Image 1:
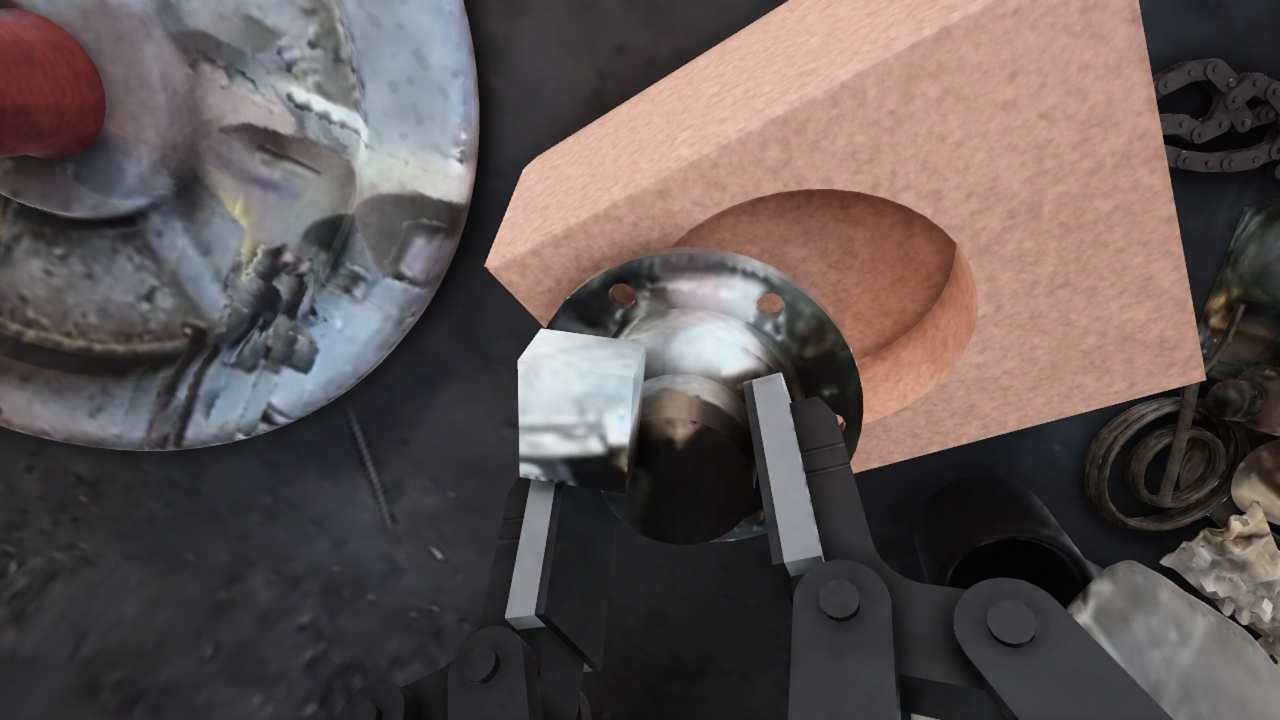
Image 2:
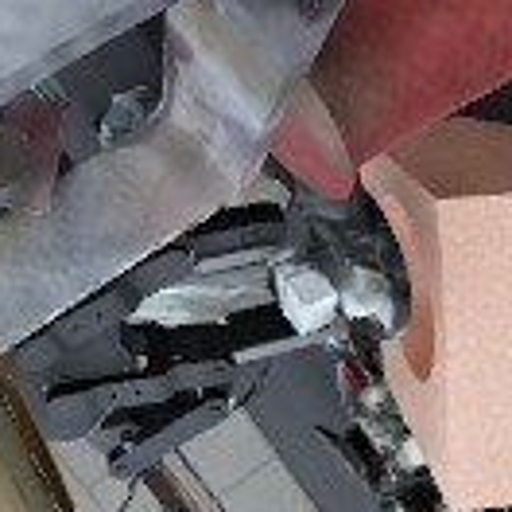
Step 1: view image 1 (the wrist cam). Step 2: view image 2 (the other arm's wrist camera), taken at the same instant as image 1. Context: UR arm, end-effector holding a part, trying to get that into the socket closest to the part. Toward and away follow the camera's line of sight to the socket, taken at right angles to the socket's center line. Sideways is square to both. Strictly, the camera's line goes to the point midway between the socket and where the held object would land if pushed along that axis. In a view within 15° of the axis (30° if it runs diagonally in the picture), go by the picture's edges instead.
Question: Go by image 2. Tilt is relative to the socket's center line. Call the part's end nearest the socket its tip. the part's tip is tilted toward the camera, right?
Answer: no
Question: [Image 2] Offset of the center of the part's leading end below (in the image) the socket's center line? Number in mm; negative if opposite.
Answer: -17.4
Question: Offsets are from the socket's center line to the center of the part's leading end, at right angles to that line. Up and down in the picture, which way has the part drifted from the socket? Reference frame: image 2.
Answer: Up
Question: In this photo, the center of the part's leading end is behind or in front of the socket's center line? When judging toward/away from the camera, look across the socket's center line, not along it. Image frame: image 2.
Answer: In front
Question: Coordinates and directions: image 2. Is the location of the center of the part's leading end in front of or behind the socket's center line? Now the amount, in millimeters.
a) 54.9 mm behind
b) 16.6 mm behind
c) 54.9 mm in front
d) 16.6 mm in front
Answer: d
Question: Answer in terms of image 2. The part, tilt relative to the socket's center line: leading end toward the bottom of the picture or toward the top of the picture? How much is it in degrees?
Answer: Up, 13°
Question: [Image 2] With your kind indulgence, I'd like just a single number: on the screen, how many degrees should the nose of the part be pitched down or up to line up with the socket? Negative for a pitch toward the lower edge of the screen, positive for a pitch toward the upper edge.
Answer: -13°
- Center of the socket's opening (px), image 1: [801, 331]
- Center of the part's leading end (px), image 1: [692, 402]
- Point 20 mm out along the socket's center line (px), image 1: [806, 397]
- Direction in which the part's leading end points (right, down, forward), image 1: [0.17, -0.45, 0.88]
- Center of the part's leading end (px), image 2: [356, 248]
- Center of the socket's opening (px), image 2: [405, 288]
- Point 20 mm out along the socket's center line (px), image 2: [354, 295]
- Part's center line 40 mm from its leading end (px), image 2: [260, 288]
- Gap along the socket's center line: 18.7 mm
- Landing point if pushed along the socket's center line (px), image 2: [406, 242]
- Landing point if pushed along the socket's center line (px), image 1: [696, 341]
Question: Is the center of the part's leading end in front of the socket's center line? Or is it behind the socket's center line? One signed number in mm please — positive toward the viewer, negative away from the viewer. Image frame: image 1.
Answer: -2.8
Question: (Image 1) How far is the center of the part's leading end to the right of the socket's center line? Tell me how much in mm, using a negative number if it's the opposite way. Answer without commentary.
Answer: -23.9
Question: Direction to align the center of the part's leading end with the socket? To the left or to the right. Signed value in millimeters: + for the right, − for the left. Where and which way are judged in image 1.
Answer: 23.9
